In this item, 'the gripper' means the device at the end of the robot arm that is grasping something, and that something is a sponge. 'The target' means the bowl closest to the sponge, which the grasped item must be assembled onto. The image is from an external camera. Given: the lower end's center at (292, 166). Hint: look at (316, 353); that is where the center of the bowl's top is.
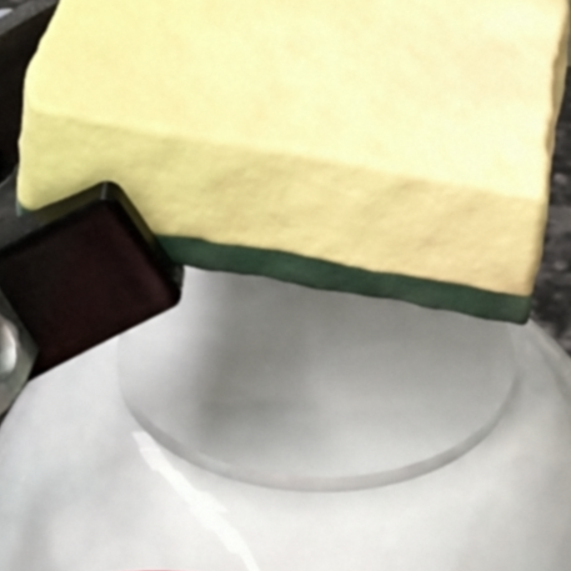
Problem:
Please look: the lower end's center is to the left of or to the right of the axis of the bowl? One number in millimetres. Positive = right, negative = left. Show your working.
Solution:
Lower end at (292, 166), bowl at (316, 353)
Gap along the axis ≈ 38.1 mm
Pushed straight on, it lands at (288, 362)
Its miss has a component of 27.7 px left
Scale that way ≈ 6.3 px/mm
Offset = 27.7 / 6.3 = 4.4 mm
Answer: -4.4

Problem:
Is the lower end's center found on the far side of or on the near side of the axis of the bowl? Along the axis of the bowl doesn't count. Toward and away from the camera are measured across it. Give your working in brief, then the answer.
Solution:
Lower end at (292, 166), bowl at (316, 353)
Gap along the axis ≈ 38.1 mm
Pushed straight on, it lands at (288, 362)
Its miss has a component of 9.8 px to the near side
Scale that way ≈ 3.84 px/mm
Offset = 9.8 / 3.84 = 2.6 mm
Answer: Near side

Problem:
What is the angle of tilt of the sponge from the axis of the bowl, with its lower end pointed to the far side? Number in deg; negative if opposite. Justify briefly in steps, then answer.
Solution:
Lower end at (292, 166)
20 mm back along its center line: (310, 55)
If it were straight, that would be at (295, 59)
The difference has a component of 5.1 px to the far side
At about 3.69 px/mm, that's 5.1 / 3.69 = 1.4 mm
Its upper end leans asin(1.4 / 20) = 4° that way, so its lower end points to the near side
Answer: -4

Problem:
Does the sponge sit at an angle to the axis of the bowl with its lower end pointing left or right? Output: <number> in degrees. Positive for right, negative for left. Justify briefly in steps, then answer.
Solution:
Lower end at (292, 166)
20 mm back along its center line: (310, 55)
If it were straight, that would be at (295, 59)
The difference has a component of 15.2 px right
At about 6.58 px/mm, that's 15.2 / 6.58 = 2.3 mm
Its upper end leans asin(2.3 / 20) = 7° that way, so its lower end points left
Answer: -7

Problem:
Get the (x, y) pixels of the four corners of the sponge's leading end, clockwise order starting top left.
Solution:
(76, 11), (558, 95), (525, 335), (5, 243)

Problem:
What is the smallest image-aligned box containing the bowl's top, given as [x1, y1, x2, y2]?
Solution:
[118, 237, 512, 476]

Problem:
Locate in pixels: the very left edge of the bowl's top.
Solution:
(115, 348)

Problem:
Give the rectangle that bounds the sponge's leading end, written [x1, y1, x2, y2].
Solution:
[5, 11, 558, 335]

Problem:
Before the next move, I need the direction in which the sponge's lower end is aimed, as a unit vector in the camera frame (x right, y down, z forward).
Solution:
[-0.13, 0.84, 0.52]

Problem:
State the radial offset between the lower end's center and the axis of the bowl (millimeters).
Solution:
5.1 mm
